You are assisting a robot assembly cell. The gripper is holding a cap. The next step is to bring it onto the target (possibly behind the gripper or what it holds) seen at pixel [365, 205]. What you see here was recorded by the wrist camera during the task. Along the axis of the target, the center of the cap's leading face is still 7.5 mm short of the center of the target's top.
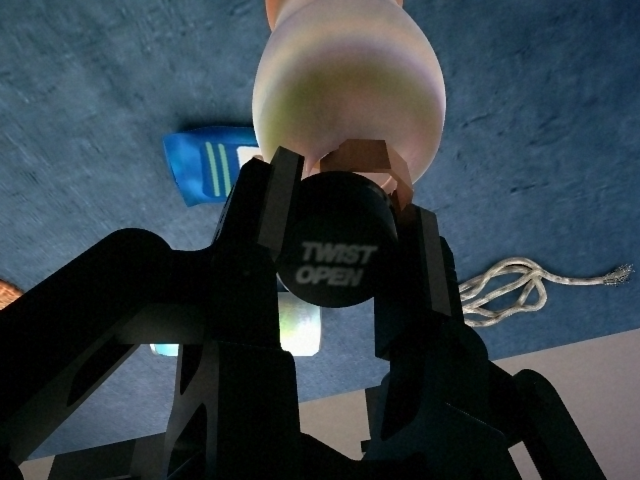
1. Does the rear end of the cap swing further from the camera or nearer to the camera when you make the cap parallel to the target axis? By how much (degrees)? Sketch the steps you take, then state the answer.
Leading end at (335, 225)
10 mm back along its center line: (336, 246)
If it were straight, that would be at (337, 252)
The difference has a component of 5.1 px nearer to the camera
At about 2.76 px/mm, that's 5.1 / 2.76 = 1.8 mm
Its rear end leans asin(1.8 / 10) = 10° that way, so its leading end points further from the camera
Answer: further, 10°
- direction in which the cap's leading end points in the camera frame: [-0.02, -0.55, 0.83]
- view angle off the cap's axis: 32°
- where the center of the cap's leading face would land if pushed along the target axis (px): (333, 207)
